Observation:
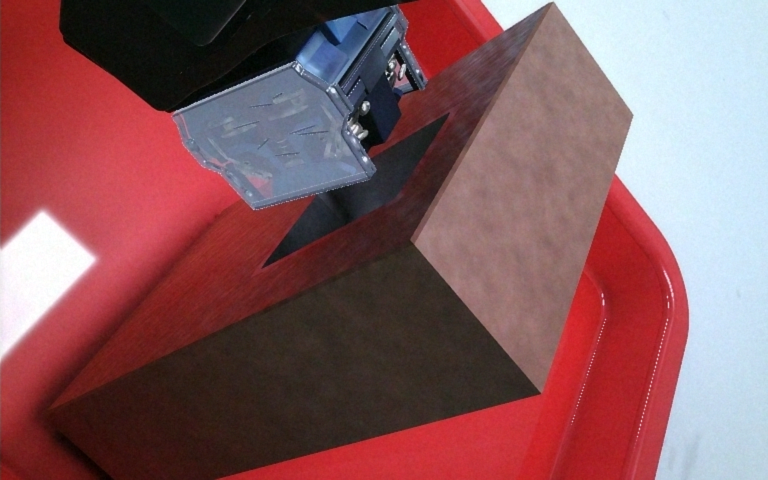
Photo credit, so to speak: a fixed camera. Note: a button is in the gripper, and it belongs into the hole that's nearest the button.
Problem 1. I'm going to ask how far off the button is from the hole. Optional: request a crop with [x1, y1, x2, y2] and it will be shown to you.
[180, 0, 590, 410]
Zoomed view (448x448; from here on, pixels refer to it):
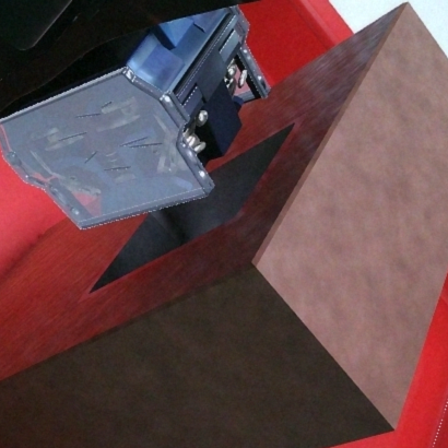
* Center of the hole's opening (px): (190, 209)
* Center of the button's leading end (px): (175, 160)
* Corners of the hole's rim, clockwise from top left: (156, 203), (297, 120), (235, 217), (85, 296)
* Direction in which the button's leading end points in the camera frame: [0.53, 0.70, 0.47]
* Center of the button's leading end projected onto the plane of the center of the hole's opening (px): (207, 198)
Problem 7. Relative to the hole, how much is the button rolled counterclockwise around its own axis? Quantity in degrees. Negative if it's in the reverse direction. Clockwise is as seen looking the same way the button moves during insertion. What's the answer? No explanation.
-4
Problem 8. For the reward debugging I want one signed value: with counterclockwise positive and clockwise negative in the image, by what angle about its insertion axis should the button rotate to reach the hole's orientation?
4°
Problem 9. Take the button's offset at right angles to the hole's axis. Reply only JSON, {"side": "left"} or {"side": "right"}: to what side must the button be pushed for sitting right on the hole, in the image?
{"side": "left"}
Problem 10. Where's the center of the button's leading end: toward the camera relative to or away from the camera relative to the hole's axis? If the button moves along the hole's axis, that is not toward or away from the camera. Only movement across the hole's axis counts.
Toward
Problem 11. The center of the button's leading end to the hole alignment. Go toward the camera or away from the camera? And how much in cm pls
Away, 0.20 cm
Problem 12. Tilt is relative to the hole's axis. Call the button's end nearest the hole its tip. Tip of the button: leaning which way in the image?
Left
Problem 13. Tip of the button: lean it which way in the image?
Right
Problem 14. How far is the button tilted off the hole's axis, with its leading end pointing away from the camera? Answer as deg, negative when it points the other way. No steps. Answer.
11
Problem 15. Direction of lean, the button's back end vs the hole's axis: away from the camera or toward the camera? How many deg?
Toward, 11°
